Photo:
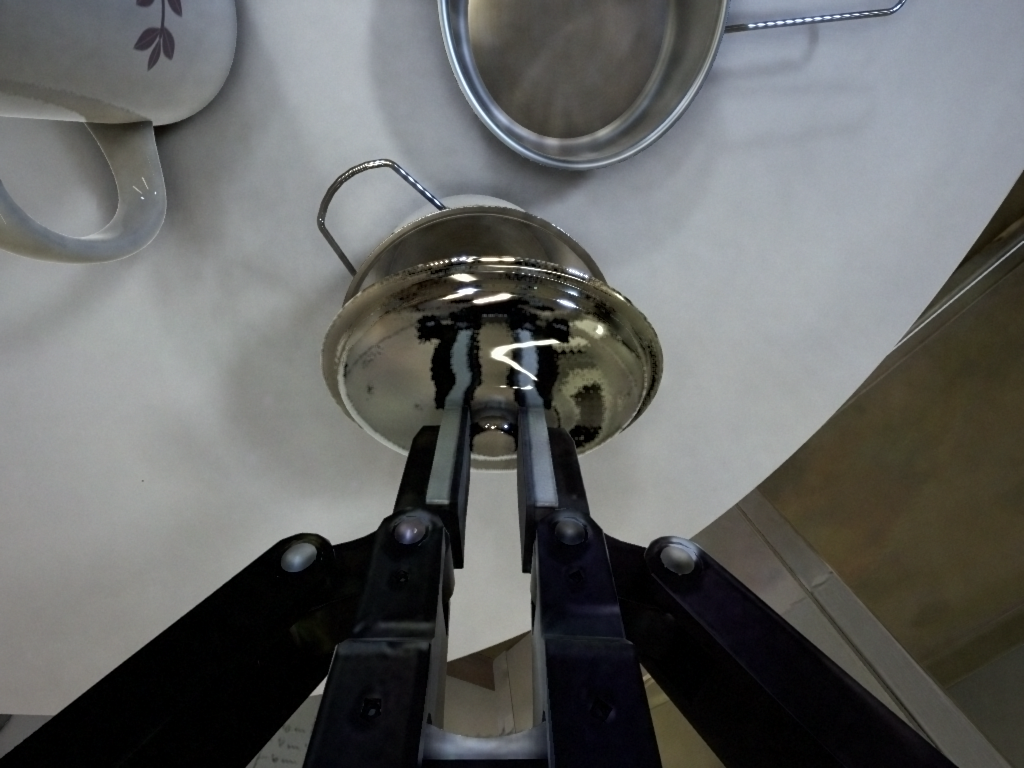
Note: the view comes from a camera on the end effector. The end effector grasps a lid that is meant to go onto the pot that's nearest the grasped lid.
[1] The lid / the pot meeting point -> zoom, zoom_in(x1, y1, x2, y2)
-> zoom_in(170, 40, 800, 670)
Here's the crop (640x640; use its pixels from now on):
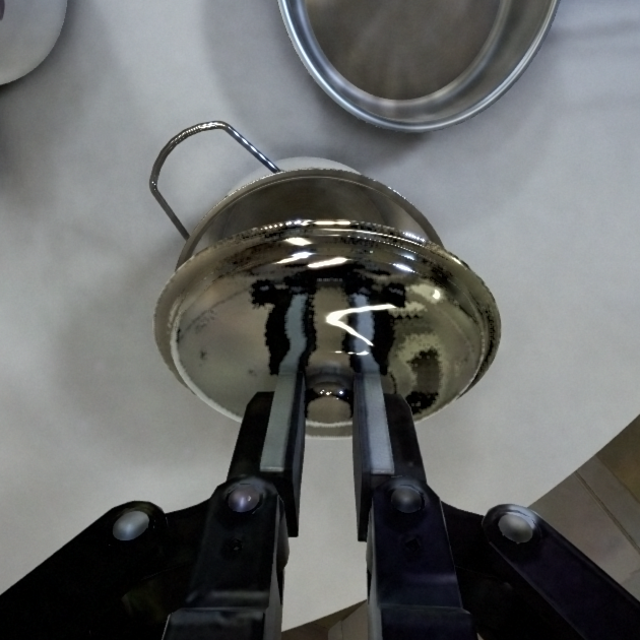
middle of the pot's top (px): (318, 318)
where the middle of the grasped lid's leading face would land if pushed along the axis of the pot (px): (321, 318)
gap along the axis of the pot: 0.0267 m
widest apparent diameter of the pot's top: 286 px
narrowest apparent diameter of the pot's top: 262 px
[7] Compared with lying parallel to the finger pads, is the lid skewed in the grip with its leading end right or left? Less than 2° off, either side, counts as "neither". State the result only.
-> neither
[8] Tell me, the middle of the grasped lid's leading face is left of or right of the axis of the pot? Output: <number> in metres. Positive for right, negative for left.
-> 0.0010
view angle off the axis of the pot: 24°
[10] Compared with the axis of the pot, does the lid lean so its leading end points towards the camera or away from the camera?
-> towards
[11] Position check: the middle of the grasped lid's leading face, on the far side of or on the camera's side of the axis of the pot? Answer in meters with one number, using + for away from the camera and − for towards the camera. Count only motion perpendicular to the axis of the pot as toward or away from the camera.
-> 0.0004
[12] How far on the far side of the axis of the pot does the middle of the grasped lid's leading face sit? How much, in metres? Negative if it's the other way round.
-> 0.0004
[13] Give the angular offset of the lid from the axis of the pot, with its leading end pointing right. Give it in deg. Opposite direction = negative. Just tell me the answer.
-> 10
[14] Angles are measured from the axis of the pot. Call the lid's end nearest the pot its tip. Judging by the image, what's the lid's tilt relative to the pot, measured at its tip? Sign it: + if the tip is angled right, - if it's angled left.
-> 10°
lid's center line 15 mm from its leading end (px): (328, 401)
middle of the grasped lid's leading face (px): (329, 356)
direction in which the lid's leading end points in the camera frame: [-0.01, -0.80, 0.60]
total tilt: 26°
